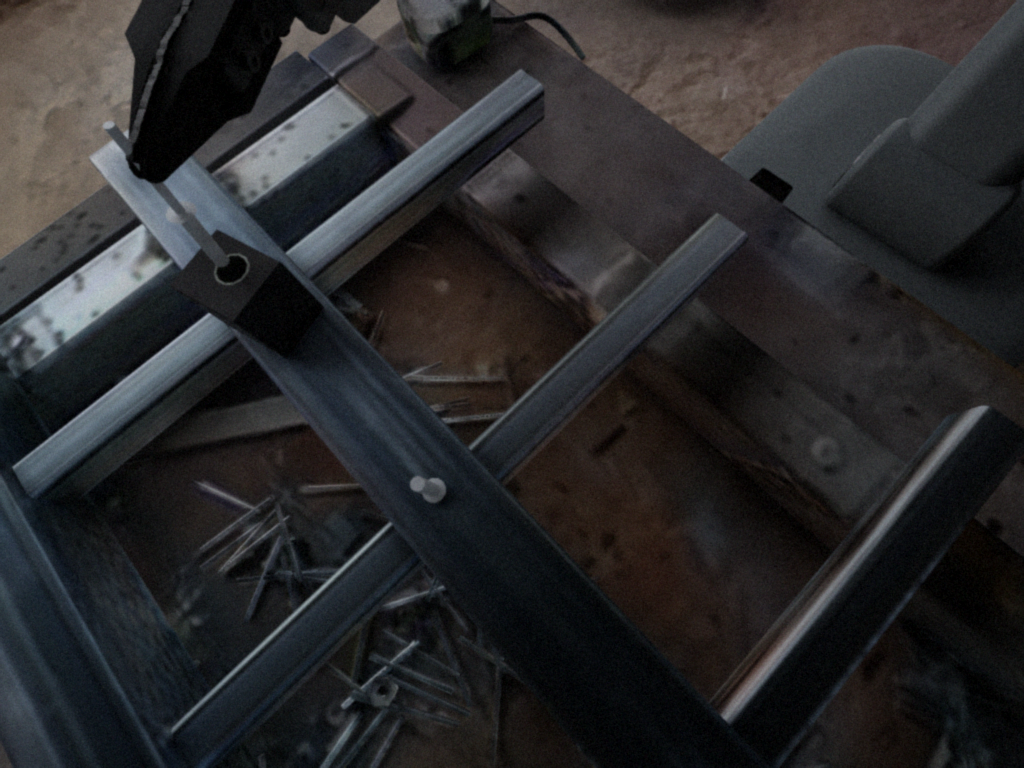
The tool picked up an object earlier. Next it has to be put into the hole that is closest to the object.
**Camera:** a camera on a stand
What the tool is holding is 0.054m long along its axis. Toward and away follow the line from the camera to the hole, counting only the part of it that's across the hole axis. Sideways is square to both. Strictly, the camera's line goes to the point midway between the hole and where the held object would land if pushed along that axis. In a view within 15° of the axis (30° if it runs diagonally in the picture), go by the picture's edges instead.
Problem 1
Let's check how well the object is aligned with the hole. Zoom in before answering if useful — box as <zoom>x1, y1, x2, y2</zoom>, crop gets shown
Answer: <zoom>140, 170, 290, 320</zoom>
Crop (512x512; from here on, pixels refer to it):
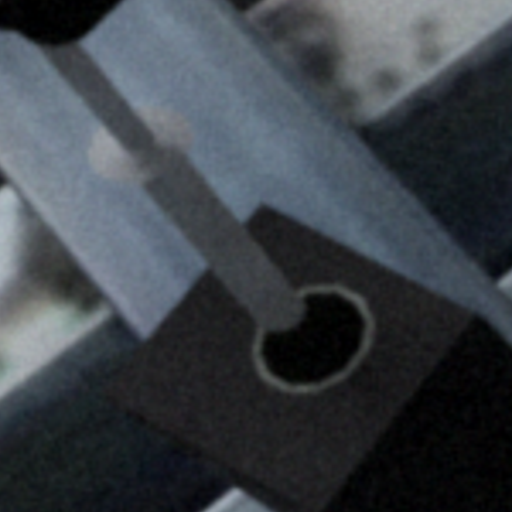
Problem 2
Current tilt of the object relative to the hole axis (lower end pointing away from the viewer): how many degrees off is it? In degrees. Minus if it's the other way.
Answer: +1.2
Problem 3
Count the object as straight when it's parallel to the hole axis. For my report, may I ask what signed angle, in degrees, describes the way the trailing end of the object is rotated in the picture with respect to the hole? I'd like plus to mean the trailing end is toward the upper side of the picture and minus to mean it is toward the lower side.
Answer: +7.9°
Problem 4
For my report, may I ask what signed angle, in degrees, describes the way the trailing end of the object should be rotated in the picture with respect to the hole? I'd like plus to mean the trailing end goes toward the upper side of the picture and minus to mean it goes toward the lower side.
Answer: -7.9°
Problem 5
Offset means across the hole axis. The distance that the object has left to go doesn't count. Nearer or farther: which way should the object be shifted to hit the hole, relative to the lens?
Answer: Nearer
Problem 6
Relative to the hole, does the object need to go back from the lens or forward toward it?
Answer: Forward toward the lens, 4.2 mm.
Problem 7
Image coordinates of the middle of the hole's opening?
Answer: [313, 338]
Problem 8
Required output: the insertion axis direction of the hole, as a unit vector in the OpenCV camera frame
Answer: [0.06, 0.31, 0.95]
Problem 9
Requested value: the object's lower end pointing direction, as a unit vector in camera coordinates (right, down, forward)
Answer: [-0.04, 0.39, 0.92]
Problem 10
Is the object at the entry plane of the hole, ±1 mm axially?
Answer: yes
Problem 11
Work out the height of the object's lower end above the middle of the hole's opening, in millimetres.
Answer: 0.9 mm
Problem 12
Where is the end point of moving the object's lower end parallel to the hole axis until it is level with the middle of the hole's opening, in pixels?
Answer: [287, 317]
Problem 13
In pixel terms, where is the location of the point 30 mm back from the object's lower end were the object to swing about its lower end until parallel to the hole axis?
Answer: [56, 121]
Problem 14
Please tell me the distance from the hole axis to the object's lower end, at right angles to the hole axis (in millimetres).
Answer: 4.2 mm
